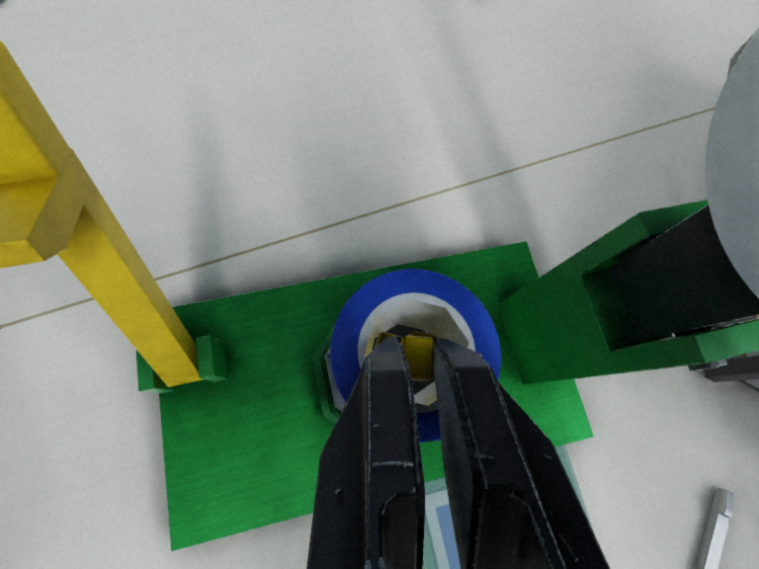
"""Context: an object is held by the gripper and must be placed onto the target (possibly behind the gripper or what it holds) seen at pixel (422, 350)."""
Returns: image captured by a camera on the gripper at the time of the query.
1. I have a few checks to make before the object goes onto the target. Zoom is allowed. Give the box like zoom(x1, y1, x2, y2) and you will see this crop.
zoom(330, 320, 450, 440)
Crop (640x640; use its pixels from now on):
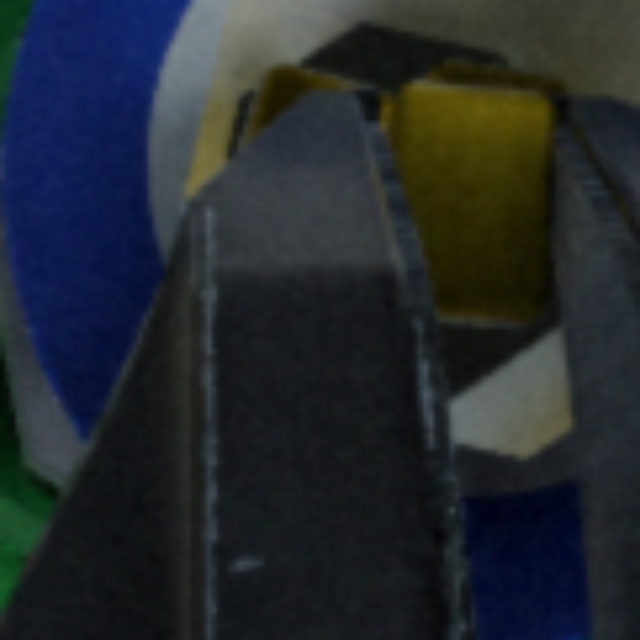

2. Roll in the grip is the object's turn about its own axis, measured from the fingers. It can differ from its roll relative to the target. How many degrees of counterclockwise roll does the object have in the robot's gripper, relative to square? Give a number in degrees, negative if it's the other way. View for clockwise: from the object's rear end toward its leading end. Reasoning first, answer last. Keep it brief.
Across its leading end, its midline runs from (379, 206) to (537, 219)
Square in the fingers, that would run from (379, 215) to (537, 210)
So it's rolled about 6° clockwise
So: -6

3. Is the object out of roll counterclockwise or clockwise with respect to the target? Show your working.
Across its leading end, its midline runs from (379, 206) to (537, 219)
Matched to the target, that would run from (380, 202) to (537, 223)
So it's rolled about 3° counterclockwise
So: Counterclockwise

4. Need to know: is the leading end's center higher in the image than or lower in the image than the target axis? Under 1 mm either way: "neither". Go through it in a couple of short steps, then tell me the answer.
Leading end at (458, 212), target at (495, 160)
Gap along the axis ≈ 8.7 mm
Pushed straight on, it lands at (430, 230)
Its miss has a component of 70.4 px toward the bottom of the picture
Scale that way ≈ 18.4 px/mm
Offset = 70.4 / 18.4 = 3.8 mm
So: Lower

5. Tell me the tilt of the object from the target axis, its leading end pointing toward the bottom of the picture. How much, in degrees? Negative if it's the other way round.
-2

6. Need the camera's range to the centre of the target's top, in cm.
12.3 cm

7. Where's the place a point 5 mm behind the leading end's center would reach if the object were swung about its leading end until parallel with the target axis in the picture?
(476, 201)
